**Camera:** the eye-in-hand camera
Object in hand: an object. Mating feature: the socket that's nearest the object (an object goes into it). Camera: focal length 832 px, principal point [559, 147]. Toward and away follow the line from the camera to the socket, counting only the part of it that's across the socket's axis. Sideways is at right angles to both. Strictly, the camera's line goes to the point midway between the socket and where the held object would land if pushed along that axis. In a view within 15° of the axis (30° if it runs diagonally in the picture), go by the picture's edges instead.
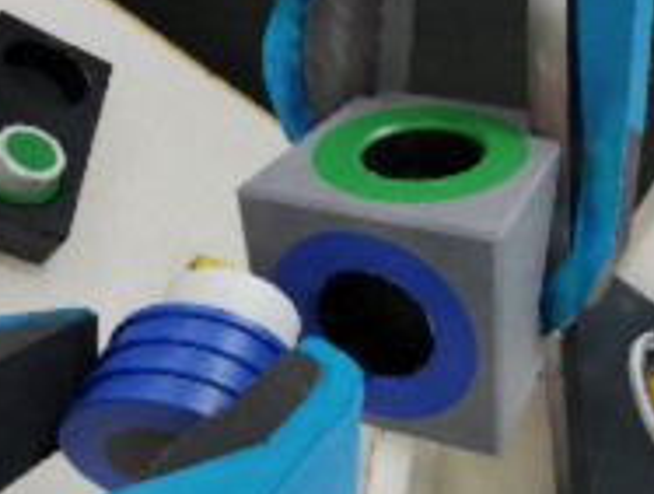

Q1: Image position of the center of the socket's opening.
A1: [370, 330]
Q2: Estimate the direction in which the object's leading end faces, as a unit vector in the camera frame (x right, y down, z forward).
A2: [0.05, -0.62, 0.78]
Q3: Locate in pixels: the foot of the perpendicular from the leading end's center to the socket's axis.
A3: [337, 373]
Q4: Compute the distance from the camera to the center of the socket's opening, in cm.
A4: 22.2 cm
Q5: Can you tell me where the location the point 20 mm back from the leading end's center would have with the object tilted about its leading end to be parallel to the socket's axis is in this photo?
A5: [176, 366]
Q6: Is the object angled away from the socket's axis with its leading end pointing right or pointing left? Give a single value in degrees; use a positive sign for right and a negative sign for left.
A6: -18
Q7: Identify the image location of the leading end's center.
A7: [233, 311]
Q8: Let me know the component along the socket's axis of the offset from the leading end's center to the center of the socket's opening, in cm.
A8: 1.7
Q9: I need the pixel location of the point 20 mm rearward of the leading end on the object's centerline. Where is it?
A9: [201, 382]
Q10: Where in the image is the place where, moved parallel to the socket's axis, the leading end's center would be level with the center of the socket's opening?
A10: [273, 272]
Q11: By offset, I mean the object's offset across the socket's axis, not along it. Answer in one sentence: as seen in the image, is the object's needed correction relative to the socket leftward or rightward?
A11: Its needed correction is rightward.
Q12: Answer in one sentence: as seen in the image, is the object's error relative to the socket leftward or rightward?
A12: Its error is leftward.
